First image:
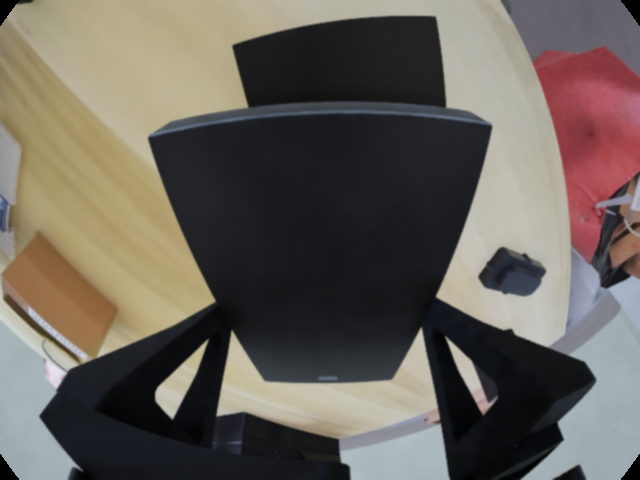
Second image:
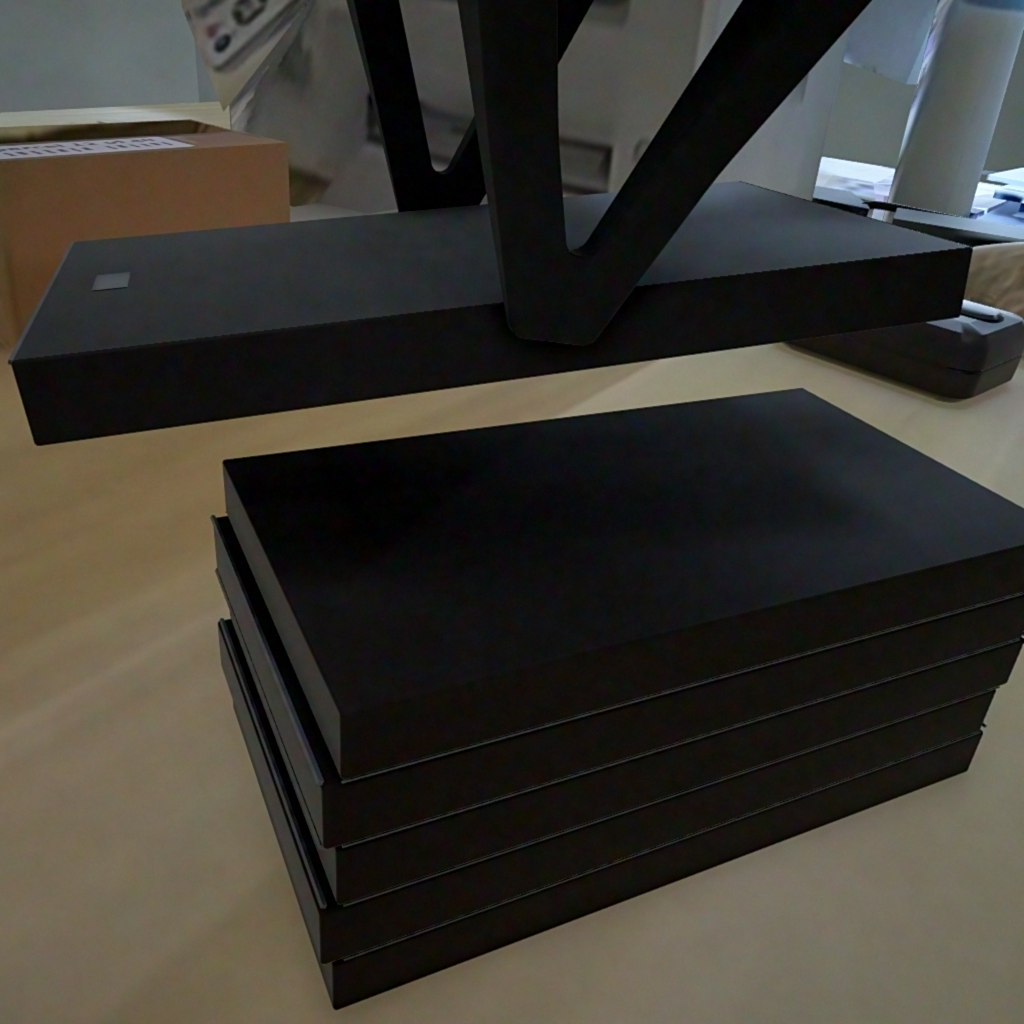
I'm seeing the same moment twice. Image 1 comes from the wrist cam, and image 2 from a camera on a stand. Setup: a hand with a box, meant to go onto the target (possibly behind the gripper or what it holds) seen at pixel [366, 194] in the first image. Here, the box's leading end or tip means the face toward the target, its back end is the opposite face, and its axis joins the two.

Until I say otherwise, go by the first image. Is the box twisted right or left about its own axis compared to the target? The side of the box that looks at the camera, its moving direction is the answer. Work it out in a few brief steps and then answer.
Across its leading end, its midline runs from (232, 296) to (420, 293)
Matched to the target, that would run from (236, 304) to (422, 283)
So it's rolled about 9° right
So: right
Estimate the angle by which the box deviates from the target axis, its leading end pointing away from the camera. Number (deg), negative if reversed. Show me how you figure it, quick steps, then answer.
Leading end at (325, 297)
10 mm back along its center line: (325, 315)
If it were straight, that would be at (326, 314)
The difference has a component of 1.4 px farther from the camera
At about 1.49 px/mm, that's 1.4 / 1.49 = 0.9 mm
Its back end leans asin(0.9 / 10) = 5° that way, so its leading end points closer to the camera
So: -5
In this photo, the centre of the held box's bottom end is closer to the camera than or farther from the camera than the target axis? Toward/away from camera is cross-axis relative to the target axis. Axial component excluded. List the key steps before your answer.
The first image: leading end at (325, 297), target at (366, 194)
The second image: leading end at (486, 309), target at (647, 496)
Let g be the gap along the axis, d the offset away from the first image's camera, and s the offset to the right in the first image
s ≈ -28.3 mm
In the first image it looks 34.4 mm out along the axis: 0.46 g + 0.86 d + 0.21 s = 34.4
In the second image it looks 33.2 mm out along the axis: 0.89 g - 0.29 d - 0.35 s = 33.2
Solving: g = 35.3 mm, d = 28.0 mm
So: farther
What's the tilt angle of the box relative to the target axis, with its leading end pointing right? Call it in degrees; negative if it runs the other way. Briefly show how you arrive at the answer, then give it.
Leading end at (325, 297)
10 mm back along its center line: (325, 315)
If it were straight, that would be at (326, 314)
The difference has a component of 1.6 px left
At about 2.35 px/mm, that's 1.6 / 2.35 = 0.7 mm
Its back end leans asin(0.7 / 10) = 4° that way, so its leading end points right
So: 4
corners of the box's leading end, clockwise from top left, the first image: (170, 121), (470, 110), (390, 362), (266, 364)
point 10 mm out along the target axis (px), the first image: (370, 203)
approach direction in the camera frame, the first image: [-0.04, -0.57, 0.82]
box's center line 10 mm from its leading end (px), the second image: (483, 261)
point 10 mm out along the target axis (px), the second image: (654, 454)
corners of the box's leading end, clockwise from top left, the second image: (87, 301), (734, 232), (962, 318), (34, 448)
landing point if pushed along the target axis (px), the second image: (476, 459)
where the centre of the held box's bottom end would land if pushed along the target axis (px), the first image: (322, 250)
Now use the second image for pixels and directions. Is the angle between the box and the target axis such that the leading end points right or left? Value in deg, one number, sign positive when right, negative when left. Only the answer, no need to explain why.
7
